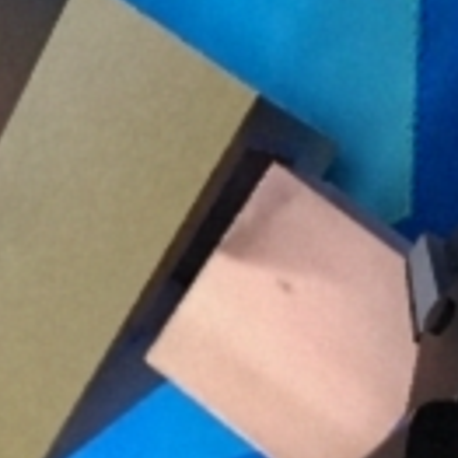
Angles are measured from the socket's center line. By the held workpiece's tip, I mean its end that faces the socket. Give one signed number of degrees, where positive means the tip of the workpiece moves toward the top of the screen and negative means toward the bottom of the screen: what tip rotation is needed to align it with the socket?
-3
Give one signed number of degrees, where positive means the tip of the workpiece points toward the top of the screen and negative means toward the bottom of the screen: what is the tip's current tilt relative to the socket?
3
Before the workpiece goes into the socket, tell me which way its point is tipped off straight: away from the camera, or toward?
Away
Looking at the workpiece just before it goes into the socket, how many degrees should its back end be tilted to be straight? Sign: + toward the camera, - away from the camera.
-5°
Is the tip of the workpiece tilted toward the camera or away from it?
away
